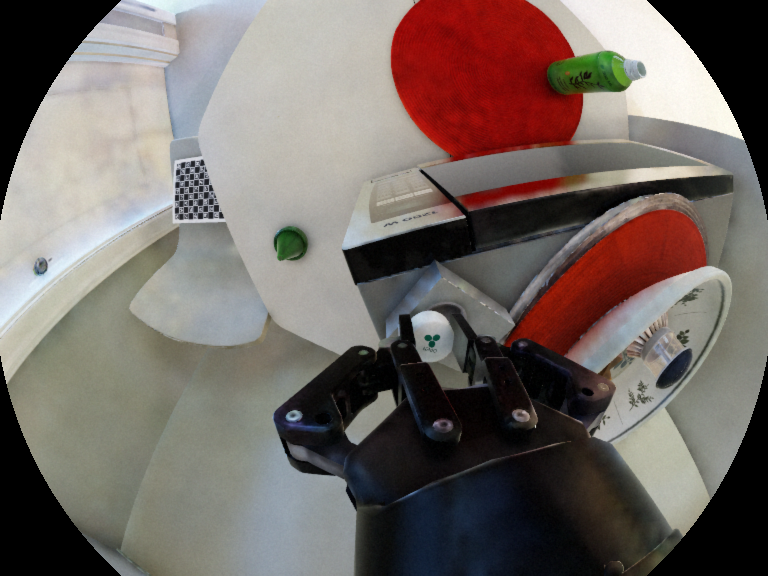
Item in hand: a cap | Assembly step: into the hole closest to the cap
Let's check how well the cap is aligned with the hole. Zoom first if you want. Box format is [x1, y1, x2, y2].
[350, 260, 490, 400]
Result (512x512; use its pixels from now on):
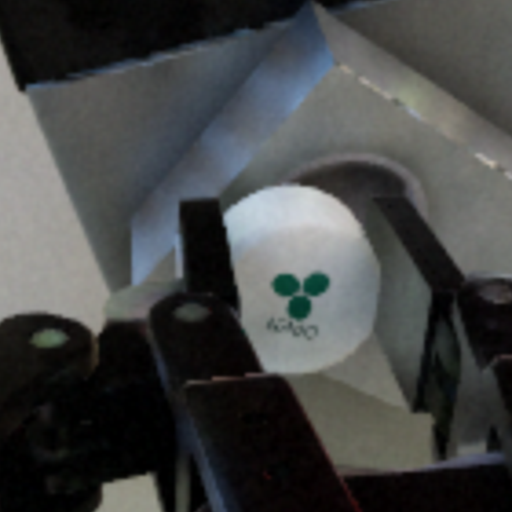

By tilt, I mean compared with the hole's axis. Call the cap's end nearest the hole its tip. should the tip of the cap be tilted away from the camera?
no

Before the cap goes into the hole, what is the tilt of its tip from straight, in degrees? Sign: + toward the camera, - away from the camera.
-15°

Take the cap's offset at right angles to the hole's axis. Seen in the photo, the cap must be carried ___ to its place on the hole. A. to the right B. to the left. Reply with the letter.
A

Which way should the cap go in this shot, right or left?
It should go right.

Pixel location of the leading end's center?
x=284, y=258

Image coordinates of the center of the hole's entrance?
x=340, y=226

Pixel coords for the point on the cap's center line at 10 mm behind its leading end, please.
x=293, y=283

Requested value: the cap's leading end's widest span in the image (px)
163

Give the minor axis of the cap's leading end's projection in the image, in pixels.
143

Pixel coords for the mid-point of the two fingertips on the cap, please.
x=290, y=250

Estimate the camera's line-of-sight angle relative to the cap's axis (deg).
27

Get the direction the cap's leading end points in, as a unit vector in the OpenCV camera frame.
[-0.01, -0.28, 0.96]

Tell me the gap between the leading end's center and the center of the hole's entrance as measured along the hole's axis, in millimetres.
8.8

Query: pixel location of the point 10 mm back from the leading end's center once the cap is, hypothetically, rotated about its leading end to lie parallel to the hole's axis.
x=292, y=296

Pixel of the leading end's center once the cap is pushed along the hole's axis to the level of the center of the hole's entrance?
x=277, y=228
